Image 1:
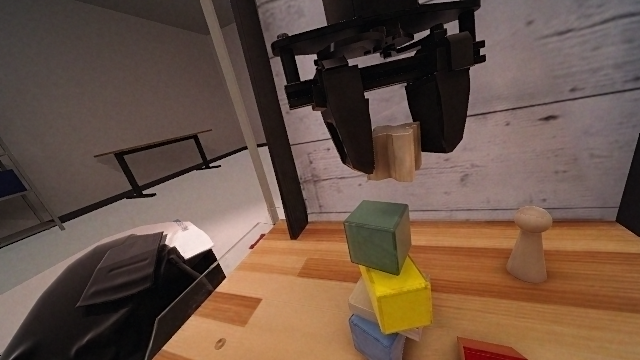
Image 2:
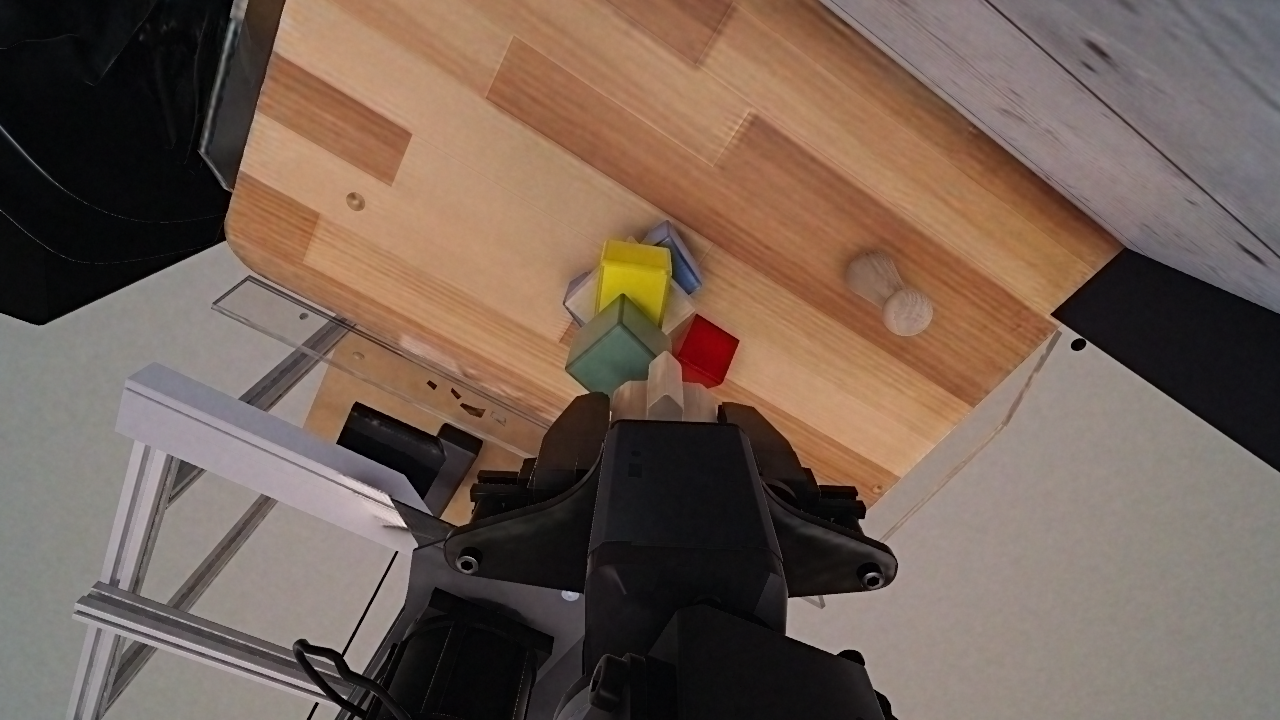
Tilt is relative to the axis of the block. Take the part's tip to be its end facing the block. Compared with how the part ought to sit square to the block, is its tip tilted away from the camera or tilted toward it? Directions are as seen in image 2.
Toward it
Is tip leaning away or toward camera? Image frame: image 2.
toward
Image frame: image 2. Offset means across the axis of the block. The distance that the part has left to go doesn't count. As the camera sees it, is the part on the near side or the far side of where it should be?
the near side
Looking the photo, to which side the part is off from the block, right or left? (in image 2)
Right
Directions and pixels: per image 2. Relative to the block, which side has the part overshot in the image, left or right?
Right
